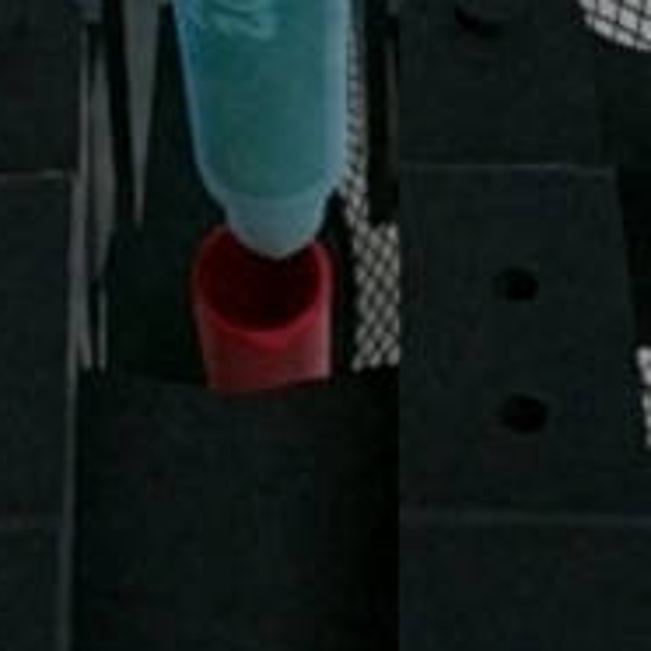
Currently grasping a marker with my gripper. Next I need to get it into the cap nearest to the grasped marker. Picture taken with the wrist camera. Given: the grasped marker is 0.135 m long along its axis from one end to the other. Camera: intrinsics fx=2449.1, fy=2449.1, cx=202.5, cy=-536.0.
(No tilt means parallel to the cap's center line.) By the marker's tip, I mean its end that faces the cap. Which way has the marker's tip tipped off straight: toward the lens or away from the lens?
Away from the lens, by 12.8°.

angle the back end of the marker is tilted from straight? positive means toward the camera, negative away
+12.8°

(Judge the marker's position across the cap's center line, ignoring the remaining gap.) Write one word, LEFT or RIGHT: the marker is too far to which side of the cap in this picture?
RIGHT

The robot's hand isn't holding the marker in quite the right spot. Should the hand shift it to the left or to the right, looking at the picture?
It should shift it to the left.

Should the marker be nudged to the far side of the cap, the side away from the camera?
No

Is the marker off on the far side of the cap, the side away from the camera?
Yes
